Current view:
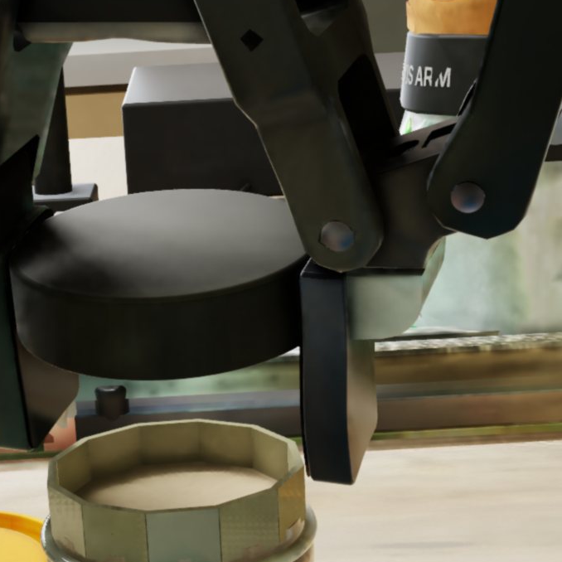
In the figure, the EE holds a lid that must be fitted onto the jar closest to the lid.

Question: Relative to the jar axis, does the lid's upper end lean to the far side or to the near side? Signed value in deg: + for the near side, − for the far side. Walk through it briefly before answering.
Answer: If it were straight, the lid would be seen about 75° from end-on
It's seen about 67° from end-on
Its upper end leans 75 - 67 = 8° to the near side, so its bottom points to the far side
So: 8

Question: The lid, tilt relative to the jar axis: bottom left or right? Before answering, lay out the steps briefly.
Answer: Bottom at (173, 315)
10 mm back along its center line: (167, 257)
If it were straight, that would be at (169, 255)
The difference has a component of 2.0 px left
At about 6.28 px/mm, that's 2.0 / 6.28 = 0.3 mm
Its upper end leans asin(0.3 / 10) = 2° that way, so its bottom points right
So: right

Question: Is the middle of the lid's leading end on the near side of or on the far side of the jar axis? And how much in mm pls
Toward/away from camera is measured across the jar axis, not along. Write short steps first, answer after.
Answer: Bottom at (173, 315), jar at (174, 462)
Gap along the axis ≈ 27.2 mm
Pushed straight on, it lands at (182, 472)
Its miss has a component of 10.5 px to the near side
Scale that way ≈ 2.14 px/mm
Offset = 10.5 / 2.14 = 4.9 mm
So: near side, 4.9 mm

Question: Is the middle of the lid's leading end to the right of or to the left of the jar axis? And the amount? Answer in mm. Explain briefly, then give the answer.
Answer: Bottom at (173, 315), jar at (174, 462)
Gap along the axis ≈ 27.2 mm
Pushed straight on, it lands at (182, 472)
Its miss has a component of 8.0 px right
Scale that way ≈ 5.91 px/mm
Offset = 8.0 / 5.91 = 1.4 mm
So: right, 1.4 mm

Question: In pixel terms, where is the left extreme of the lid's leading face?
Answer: (18, 329)

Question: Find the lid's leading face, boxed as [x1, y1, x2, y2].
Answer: [18, 258, 329, 383]

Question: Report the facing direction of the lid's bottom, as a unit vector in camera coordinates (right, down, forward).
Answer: [0.08, 0.90, 0.43]

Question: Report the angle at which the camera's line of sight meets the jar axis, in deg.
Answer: 69°
